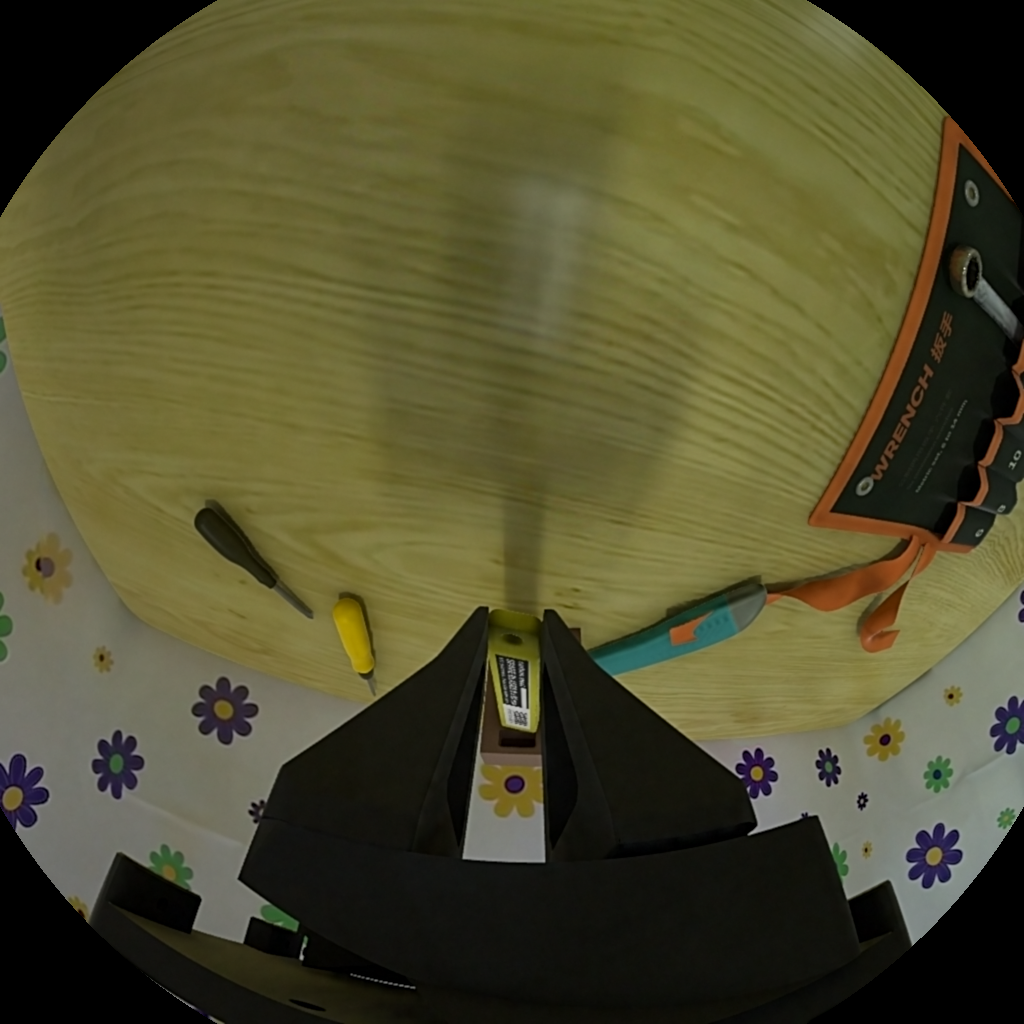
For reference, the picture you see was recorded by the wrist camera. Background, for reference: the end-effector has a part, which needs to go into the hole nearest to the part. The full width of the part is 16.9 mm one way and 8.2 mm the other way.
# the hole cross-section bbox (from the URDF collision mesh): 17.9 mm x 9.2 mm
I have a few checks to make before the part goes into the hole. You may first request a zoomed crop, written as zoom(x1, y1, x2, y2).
zoom(460, 640, 570, 750)
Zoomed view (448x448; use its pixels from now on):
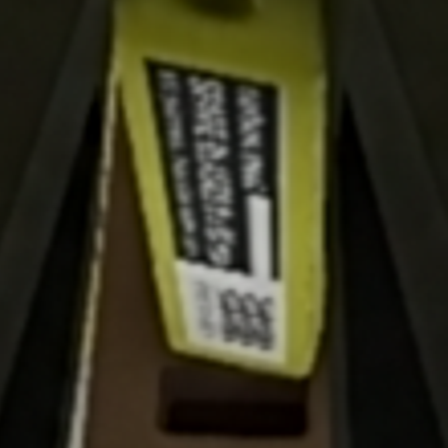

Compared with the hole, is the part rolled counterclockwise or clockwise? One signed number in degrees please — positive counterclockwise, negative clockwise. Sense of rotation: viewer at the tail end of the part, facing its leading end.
-11

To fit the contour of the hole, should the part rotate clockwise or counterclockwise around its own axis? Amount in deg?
counterclockwise, 11 degrees

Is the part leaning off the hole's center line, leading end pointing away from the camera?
yes

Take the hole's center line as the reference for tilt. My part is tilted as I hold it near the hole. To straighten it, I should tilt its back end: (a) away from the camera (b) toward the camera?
a

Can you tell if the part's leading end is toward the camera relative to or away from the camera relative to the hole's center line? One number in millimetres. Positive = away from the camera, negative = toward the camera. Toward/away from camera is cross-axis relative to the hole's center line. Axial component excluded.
+7.6

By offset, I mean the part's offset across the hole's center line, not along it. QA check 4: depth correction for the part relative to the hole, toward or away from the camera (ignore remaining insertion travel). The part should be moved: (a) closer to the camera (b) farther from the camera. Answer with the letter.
a

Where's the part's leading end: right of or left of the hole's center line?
right

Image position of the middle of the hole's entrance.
(232, 402)

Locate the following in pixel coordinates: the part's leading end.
(245, 335)

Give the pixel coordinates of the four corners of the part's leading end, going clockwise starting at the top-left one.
(185, 290), (322, 320), (307, 380), (168, 349)

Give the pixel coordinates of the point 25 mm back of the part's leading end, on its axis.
(242, 274)

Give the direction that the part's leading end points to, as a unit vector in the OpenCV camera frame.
[0.03, 0.71, 0.71]

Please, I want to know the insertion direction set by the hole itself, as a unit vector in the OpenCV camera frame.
[0.04, 0.75, 0.66]

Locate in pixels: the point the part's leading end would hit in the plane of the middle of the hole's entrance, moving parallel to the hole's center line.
(246, 343)
